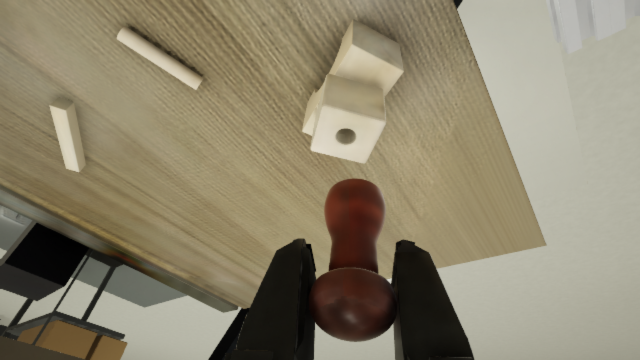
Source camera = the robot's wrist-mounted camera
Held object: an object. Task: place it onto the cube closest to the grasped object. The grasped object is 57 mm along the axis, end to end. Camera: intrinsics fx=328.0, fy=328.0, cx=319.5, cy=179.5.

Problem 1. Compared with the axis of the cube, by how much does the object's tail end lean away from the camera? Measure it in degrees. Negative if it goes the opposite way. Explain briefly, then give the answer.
If it were straight, the object would be seen about 51° from end-on
It's seen about 44° from end-on
Its tail end leans 51 - 44 = 7° closer to the camera, so its leading end points farther from the camera
Answer: -7
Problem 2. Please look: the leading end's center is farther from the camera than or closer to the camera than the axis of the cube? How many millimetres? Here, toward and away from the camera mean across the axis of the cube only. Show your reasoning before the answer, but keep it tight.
Leading end at (355, 198), cube at (345, 137)
Gap along the axis ≈ 33.1 mm
Pushed straight on, it lands at (356, 146)
Its miss has a component of 8.4 px farther from the camera
Scale that way ≈ 1.57 px/mm
Offset = 8.4 / 1.57 = 5.4 mm
Answer: Farther, 5.4 mm
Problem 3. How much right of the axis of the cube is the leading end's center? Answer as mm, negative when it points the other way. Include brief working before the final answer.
Leading end at (355, 198), cube at (345, 137)
Gap along the axis ≈ 33.1 mm
Pushed straight on, it lands at (356, 146)
Its miss has a component of 10.6 px right
Scale that way ≈ 2.07 px/mm
Offset = 10.6 / 2.07 = 5.1 mm
Answer: 5.1
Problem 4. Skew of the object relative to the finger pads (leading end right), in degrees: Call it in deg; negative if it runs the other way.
2
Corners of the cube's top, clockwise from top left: (322, 105), (387, 122), (365, 165), (308, 151)
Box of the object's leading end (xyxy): [326, 177, 383, 217]
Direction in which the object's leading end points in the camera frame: [0.10, -0.66, 0.75]
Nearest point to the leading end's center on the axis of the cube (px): (343, 190)
